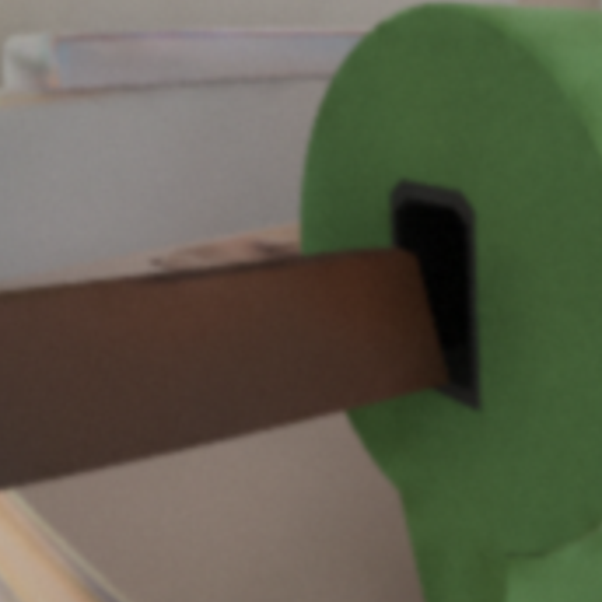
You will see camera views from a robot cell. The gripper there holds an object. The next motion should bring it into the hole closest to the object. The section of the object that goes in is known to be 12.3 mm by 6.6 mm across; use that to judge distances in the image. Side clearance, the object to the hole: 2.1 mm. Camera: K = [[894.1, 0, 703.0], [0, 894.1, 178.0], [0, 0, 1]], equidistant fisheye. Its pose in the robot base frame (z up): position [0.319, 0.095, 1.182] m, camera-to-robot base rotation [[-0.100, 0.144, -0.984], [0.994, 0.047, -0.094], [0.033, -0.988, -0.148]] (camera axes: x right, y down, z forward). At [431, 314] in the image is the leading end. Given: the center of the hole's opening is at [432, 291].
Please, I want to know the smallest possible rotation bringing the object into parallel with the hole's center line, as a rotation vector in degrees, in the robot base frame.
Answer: [1, 2, 0]

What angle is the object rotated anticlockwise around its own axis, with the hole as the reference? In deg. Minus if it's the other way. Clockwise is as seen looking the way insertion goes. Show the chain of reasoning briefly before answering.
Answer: Across its leading end, its midline runs from [414, 246] to [450, 383]
Matched to the hole, that would run from [431, 245] to [432, 381]
So it's rolled about 25° anticlockwise
So: +25

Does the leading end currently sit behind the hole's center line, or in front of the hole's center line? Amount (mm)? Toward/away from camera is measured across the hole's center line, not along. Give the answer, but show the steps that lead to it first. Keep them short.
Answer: Leading end at [431, 314], hole at [432, 291]
Gap along the axis ≈ 3.2 mm
Pushed straight in, it lands at [460, 307]
Its miss has a component of 23.5 px toward the viewer
Scale that way ≈ 6.37 px/mm
Offset = 23.5 / 6.37 = 3.7 mm
So: in front, 3.7 mm

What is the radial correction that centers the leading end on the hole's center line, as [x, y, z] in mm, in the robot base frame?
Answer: [-2.1, -3.6, 0.5]

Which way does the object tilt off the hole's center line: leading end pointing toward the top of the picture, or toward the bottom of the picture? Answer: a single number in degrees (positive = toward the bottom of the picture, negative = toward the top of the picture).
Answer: +2

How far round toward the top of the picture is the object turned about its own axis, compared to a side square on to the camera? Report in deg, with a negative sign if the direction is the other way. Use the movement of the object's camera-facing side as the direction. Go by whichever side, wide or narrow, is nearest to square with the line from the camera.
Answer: +5
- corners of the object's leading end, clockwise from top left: [409, 248], [418, 244], [454, 381], [445, 384]
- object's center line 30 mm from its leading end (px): [92, 378]
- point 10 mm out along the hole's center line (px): [339, 312]
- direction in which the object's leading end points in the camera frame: [0.60, -0.06, 0.80]
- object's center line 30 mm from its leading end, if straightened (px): [95, 395]
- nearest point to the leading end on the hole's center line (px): [403, 298]
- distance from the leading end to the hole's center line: 4.2 mm
